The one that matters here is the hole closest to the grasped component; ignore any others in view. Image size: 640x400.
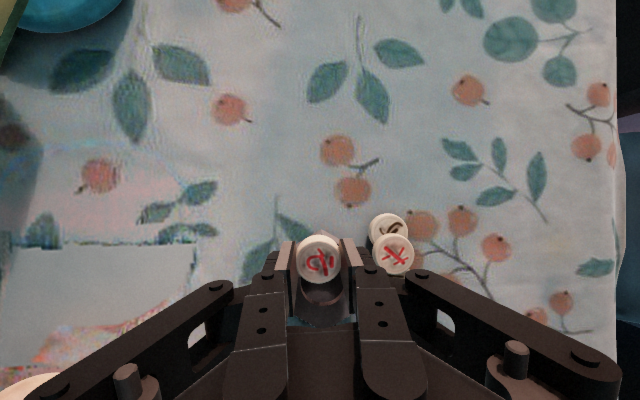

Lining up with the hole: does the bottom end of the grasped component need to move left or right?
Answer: right
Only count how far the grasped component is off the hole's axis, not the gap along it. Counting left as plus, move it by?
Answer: -2.7 mm
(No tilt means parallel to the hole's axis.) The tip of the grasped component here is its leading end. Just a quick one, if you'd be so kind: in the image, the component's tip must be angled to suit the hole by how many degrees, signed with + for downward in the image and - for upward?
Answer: +12°
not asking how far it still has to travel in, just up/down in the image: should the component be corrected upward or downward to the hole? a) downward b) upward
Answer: a
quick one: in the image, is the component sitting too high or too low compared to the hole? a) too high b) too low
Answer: a
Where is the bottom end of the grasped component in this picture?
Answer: (318, 255)
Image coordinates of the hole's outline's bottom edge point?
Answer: (322, 306)
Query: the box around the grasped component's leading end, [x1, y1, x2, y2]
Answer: [296, 234, 340, 275]
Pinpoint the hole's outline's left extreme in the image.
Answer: (300, 283)
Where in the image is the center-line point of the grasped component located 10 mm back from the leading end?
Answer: (318, 262)
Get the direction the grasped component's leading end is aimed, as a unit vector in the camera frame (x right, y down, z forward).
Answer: [-0.02, -0.21, 0.98]
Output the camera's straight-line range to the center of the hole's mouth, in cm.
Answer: 17.2 cm
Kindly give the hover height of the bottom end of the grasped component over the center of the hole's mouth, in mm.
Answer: 5.1 mm
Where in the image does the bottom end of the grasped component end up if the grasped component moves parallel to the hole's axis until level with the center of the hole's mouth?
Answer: (318, 253)
